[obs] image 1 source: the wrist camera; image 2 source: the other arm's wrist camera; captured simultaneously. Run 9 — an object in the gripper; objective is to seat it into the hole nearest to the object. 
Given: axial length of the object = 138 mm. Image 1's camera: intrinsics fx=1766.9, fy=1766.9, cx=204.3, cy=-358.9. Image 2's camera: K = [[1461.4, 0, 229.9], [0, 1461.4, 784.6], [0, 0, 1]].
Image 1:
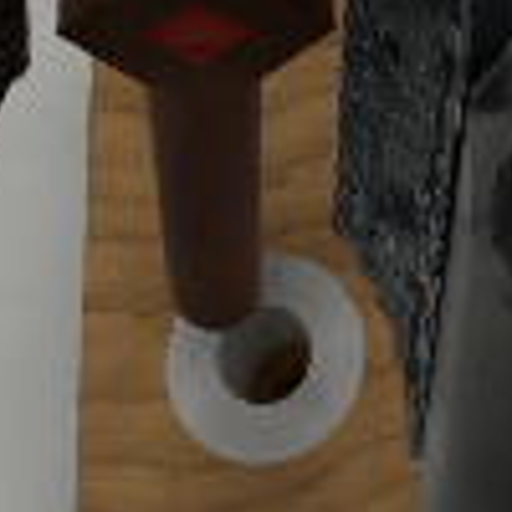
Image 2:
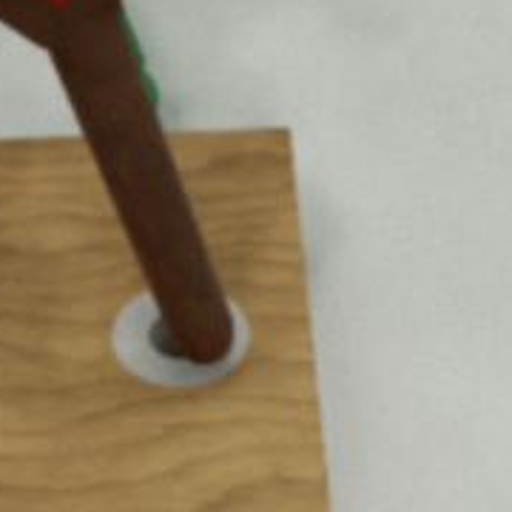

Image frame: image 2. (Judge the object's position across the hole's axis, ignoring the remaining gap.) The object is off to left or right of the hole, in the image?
Right
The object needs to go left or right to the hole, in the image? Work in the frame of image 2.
Left
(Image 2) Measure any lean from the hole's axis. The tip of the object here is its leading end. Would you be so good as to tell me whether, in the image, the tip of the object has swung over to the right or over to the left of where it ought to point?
It has swung 15° over to the right.
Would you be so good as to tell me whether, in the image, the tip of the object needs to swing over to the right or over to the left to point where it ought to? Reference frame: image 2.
It needs to swing 15° over to the left.
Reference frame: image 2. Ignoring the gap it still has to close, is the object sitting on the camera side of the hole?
Yes
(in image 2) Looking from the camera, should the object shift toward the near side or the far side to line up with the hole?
Far side
